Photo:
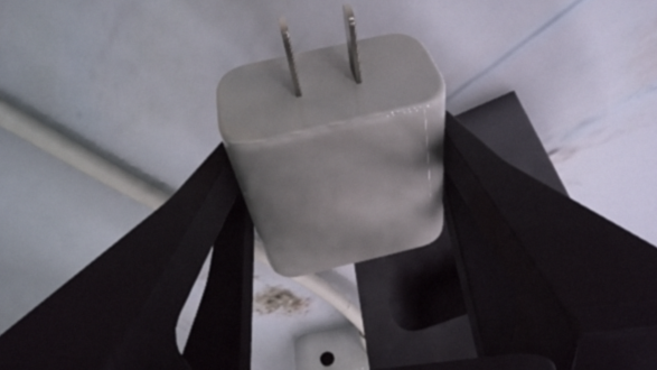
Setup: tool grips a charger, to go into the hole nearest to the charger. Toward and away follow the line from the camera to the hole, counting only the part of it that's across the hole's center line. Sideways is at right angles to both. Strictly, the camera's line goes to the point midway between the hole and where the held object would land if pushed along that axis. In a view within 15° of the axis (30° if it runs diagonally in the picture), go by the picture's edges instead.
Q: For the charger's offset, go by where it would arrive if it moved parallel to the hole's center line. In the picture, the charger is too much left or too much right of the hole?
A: Too much left

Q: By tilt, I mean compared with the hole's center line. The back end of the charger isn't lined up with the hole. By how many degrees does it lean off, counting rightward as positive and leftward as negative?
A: +19°

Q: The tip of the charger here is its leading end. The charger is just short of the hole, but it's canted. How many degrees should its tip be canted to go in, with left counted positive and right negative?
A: -19°

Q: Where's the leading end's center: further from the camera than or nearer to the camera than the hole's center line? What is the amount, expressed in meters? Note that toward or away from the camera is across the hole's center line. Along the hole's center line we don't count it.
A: Further, 0.0105 m

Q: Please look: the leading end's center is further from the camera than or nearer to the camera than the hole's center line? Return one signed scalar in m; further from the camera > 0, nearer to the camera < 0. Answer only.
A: 0.0105

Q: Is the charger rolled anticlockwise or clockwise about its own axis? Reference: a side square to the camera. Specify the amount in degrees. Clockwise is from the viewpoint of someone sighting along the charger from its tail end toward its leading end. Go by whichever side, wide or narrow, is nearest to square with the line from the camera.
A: Anticlockwise, 5 deg

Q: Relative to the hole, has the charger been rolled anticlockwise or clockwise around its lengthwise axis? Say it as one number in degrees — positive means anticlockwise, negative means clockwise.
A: 6

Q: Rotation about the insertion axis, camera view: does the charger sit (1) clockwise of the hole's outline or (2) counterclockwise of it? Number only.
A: 2

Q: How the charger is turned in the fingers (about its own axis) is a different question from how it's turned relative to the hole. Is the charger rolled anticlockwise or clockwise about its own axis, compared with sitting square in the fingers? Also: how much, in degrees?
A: Anticlockwise, 9 deg
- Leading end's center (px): [351, 224]
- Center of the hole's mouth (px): [463, 264]
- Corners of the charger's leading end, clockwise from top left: [262, 208], [418, 171], [449, 243], [273, 286]
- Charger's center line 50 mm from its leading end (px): [325, 76]
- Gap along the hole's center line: 0.0321 m
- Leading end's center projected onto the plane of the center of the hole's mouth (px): [395, 277]
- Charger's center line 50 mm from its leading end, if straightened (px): [249, 102]
